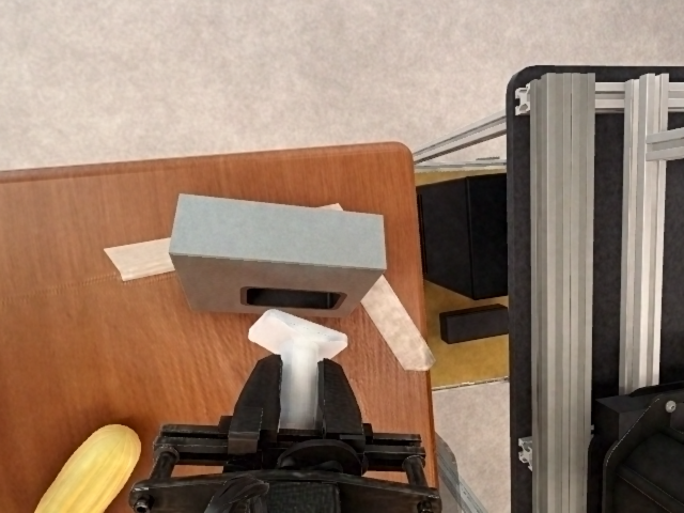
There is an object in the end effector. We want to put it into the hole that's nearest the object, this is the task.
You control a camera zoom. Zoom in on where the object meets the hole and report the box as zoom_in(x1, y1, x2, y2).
zoom_in(190, 260, 400, 470)
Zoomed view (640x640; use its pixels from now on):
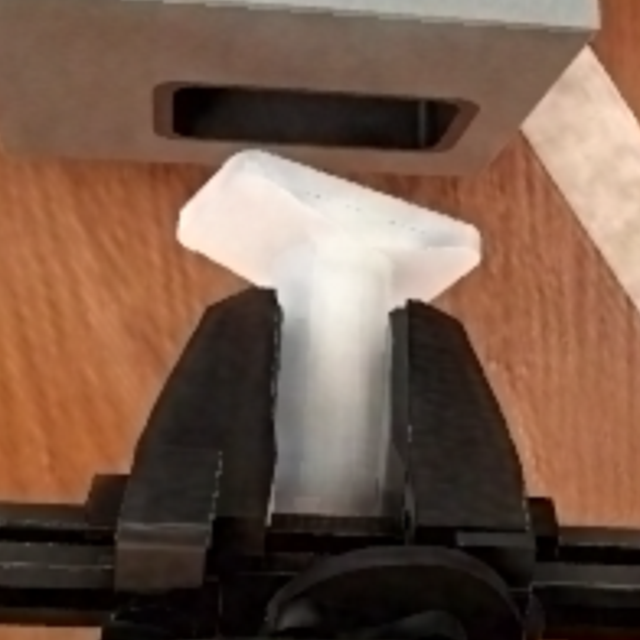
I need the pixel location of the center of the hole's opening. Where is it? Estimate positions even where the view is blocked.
x=313, y=120
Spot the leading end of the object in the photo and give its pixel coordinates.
x=333, y=223
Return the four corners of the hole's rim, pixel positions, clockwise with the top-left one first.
x=173, y=84, x=464, y=102, x=433, y=151, x=171, y=136
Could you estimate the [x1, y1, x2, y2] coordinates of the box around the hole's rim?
[171, 84, 464, 151]
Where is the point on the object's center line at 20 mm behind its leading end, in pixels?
x=328, y=329
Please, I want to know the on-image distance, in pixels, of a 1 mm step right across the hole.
5.5
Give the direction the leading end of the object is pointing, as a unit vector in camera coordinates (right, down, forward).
[-0.03, -0.73, 0.68]
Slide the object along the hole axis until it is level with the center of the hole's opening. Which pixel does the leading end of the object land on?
x=337, y=108
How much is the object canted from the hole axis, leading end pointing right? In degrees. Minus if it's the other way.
1
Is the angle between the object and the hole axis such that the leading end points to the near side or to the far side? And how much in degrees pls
18° to the far side
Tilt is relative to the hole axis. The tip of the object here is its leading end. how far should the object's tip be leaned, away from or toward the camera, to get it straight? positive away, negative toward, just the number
-18°
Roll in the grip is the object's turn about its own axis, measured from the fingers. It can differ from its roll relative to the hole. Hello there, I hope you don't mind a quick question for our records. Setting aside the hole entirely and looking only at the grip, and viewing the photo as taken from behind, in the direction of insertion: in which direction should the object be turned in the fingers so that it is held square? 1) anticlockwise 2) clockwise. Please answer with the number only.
1
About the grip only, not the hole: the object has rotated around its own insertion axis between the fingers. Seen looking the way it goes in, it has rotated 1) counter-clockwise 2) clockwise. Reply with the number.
2
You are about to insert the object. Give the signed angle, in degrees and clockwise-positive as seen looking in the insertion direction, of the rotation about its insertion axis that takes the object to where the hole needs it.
-23°
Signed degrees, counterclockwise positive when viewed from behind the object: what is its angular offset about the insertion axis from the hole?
-23
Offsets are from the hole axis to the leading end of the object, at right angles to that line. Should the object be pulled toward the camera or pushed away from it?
pushed
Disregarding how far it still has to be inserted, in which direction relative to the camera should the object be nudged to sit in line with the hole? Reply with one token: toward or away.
away
